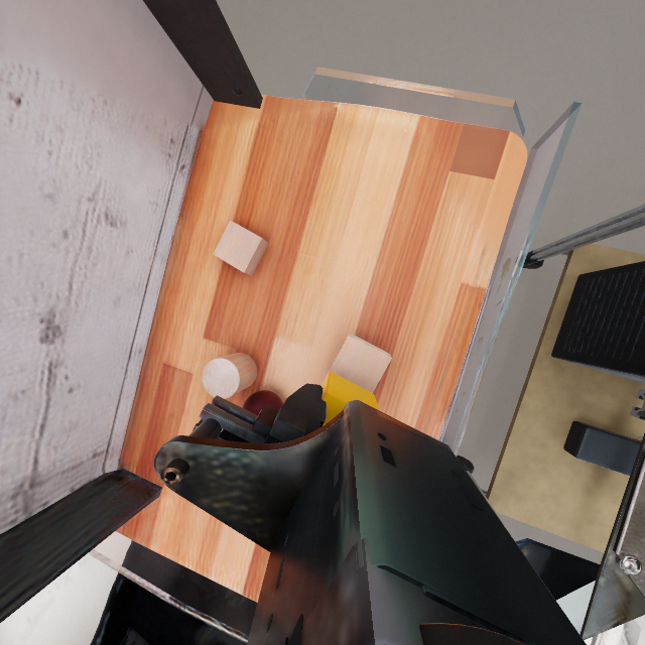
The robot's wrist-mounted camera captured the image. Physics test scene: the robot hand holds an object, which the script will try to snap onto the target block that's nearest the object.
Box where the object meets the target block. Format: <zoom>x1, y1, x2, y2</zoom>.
<zoom>240, 310, 430, 500</zoom>
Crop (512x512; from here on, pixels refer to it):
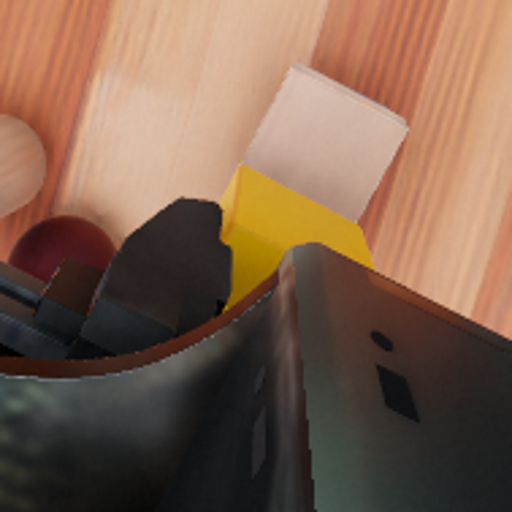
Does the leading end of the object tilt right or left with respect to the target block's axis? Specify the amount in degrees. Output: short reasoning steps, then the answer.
Leading end at (267, 254)
10 mm back along its center line: (267, 278)
If it were straight, that would be at (261, 271)
The difference has a component of 7.9 px right
At about 5.39 px/mm, that's 7.9 / 5.39 = 1.5 mm
Its rear end leans asin(1.5 / 10) = 9° that way, so its leading end points left
So: left, 9°
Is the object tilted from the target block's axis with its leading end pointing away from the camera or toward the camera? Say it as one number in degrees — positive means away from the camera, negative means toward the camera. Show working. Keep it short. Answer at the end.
If it were straight, the object would be seen about 19° from end-on
It's seen about 25° from end-on
Its rear end leans 25 - 19 = 6° away from the camera, so its leading end points toward the camera
So: -6
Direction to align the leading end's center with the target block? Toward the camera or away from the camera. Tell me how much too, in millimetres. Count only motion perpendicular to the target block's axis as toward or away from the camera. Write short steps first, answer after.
Leading end at (267, 254), target block at (285, 216)
Gap along the axis ≈ 15.4 mm
Pushed straight on, it lands at (274, 233)
Its miss has a component of 19.7 px away from the camera
Scale that way ≈ 4.44 px/mm
Offset = 19.7 / 4.44 = 4.4 mm
So: toward, 4.4 mm
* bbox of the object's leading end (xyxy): [174, 161, 362, 344]
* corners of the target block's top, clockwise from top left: (291, 64), (410, 128), (279, 365), (168, 298)
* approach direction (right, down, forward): [0.17, -0.01, 0.99]
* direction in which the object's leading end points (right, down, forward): [0.06, -0.14, 0.99]
